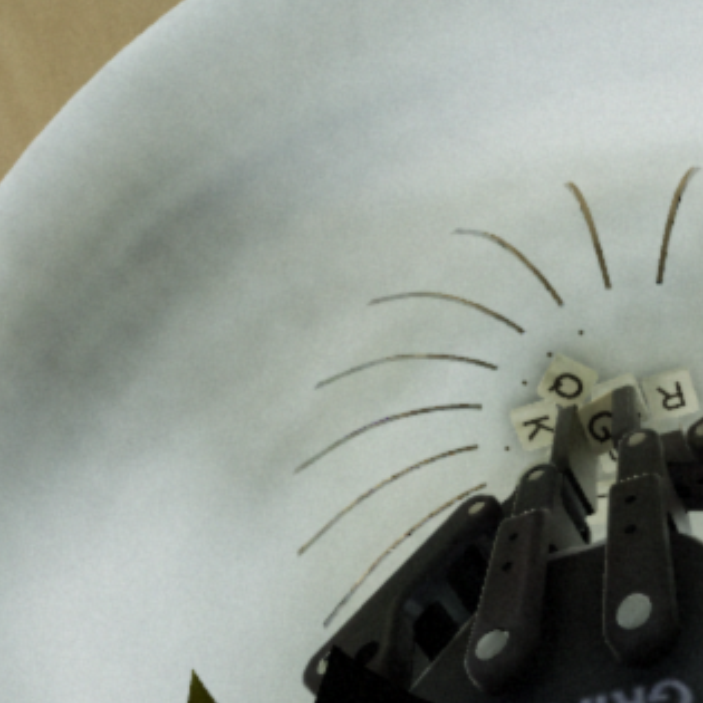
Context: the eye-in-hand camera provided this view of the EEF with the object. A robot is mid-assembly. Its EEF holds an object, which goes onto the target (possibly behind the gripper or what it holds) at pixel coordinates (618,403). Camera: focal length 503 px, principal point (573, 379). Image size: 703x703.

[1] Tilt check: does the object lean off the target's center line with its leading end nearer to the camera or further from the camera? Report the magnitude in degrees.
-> Can't tell exactly from this view: probably between 0° and 29° further. A closer look or another angle would help.

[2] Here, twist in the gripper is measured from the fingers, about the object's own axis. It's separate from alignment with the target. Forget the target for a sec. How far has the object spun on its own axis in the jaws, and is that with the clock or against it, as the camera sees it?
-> 10 degrees against the clock

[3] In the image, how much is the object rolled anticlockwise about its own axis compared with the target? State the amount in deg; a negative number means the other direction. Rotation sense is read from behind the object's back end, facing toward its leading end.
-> +10

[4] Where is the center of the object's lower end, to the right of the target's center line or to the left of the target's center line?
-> Left

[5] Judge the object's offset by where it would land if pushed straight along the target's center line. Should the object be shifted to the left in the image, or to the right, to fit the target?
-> It should be shifted to the right.

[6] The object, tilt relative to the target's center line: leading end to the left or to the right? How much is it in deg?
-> Can't tell exactly from this view: probably between 17° left and 12° right. I'd look again from closer, or from another side.

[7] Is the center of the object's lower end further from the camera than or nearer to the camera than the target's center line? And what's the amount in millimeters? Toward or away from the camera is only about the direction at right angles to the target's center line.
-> 1.4 mm nearer

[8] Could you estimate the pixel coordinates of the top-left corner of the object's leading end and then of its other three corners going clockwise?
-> (569, 412), (613, 386), (641, 430), (597, 454)

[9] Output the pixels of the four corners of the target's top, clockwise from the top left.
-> (587, 391), (632, 374), (649, 416), (606, 431)

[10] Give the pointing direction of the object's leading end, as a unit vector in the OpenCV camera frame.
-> [0.13, -0.22, 0.97]

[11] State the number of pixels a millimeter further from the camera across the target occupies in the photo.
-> 2.3

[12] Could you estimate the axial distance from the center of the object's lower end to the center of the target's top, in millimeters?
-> 20.0

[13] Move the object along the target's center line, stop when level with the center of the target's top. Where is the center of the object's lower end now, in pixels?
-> (606, 400)
